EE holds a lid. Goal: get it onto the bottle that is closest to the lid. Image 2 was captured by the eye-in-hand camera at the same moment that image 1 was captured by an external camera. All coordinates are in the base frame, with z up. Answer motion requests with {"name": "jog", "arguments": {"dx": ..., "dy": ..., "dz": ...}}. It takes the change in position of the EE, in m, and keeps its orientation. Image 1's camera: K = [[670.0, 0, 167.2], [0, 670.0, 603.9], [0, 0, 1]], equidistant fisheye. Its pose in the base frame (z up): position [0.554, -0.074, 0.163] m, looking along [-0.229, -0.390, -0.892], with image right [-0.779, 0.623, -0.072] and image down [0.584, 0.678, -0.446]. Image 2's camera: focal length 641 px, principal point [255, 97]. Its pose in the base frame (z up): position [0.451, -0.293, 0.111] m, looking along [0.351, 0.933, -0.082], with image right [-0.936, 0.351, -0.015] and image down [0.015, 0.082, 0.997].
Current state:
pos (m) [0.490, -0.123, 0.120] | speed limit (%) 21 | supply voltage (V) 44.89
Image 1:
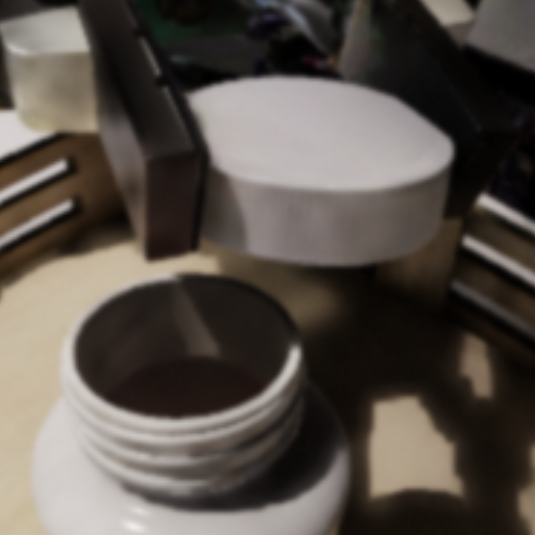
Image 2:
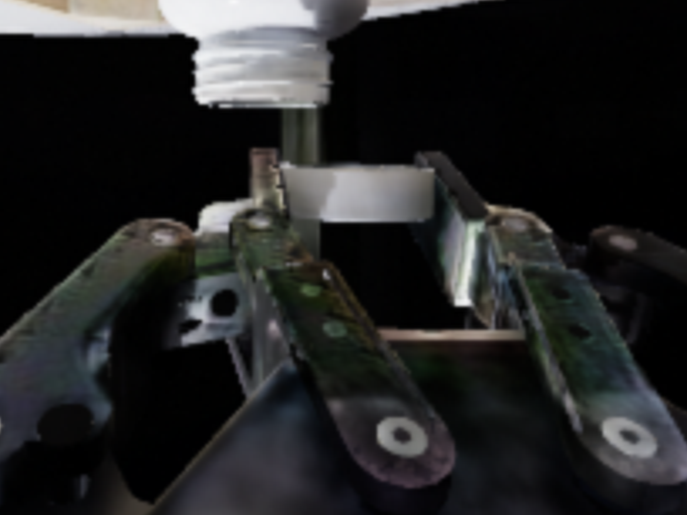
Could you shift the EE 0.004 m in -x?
{"name": "jog", "arguments": {"dx": -0.004, "dy": 0.000, "dz": 0.000}}
